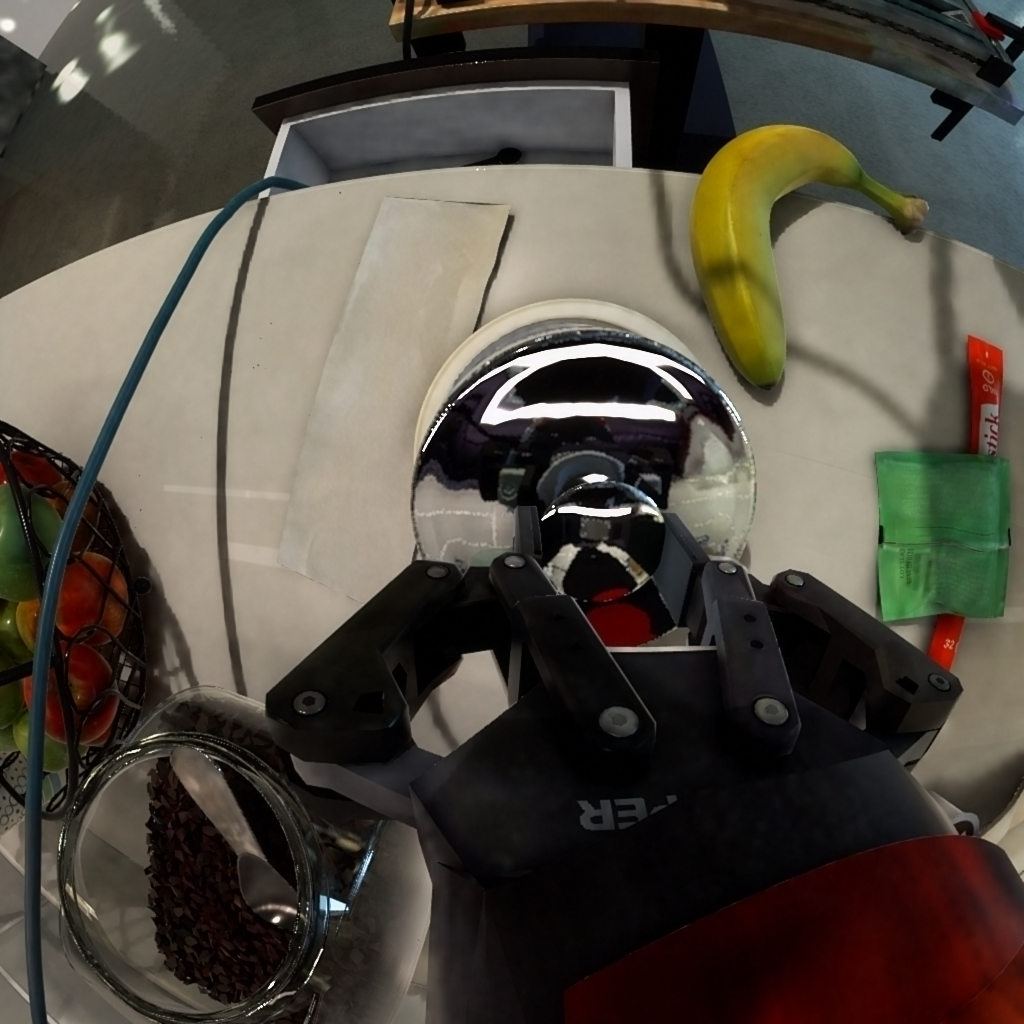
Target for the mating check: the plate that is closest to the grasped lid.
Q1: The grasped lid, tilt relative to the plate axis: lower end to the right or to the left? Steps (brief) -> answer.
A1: Lower end at [584, 497]
30 mm back along its center line: [595, 529]
If it were straight, that would be at [584, 497]
The difference has a component of 11.8 px to the right
At about 3.0 px/mm, that's 11.8 / 3.0 = 3.9 mm
Its rear end leans asin(3.9 / 30) = 7° that way, so its lower end points to the left
Answer: left

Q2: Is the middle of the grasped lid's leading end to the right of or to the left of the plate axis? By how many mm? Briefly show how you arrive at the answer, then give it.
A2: Lower end at [584, 497], plate at [571, 451]
Gap along the axis ≈ 34.7 mm
Pushed straight on, it lands at [585, 497]
Its miss has a component of 13.2 px to the right
Scale that way ≈ 2.18 px/mm
Offset = 13.2 / 2.18 = 6.1 mm
Answer: 6.1 mm right

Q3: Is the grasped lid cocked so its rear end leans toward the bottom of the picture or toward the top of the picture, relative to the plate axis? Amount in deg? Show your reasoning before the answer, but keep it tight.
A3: Lower end at [584, 497]
30 mm back along its center line: [595, 529]
If it were straight, that would be at [584, 497]
The difference has a component of 32.0 px toward the bottom of the picture
At about 3.01 px/mm, that's 32.0 / 3.01 = 10.6 mm
Its rear end leans asin(10.6 / 30) = 21° that way, so its lower end points toward the top of the picture
Answer: 21 deg down

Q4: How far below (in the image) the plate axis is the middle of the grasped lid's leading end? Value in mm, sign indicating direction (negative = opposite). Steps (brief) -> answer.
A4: Lower end at [584, 497], plate at [571, 451]
Gap along the axis ≈ 34.7 mm
Pushed straight on, it lands at [585, 497]
Its miss has a component of 45.8 px toward the bottom of the picture
Scale that way ≈ 2.18 px/mm
Offset = 45.8 / 2.18 = 21.0 mm
Answer: 21.0

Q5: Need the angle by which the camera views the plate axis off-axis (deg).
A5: 5

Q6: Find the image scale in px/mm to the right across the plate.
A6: 2.2

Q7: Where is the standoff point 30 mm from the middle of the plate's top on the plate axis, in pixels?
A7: [569, 444]

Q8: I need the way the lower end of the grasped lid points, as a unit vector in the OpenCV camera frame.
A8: [0.01, -0.39, 0.92]

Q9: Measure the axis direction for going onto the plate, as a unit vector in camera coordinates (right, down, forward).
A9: [0.15, -0.03, 0.99]

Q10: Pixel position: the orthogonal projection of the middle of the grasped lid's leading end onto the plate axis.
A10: [569, 443]
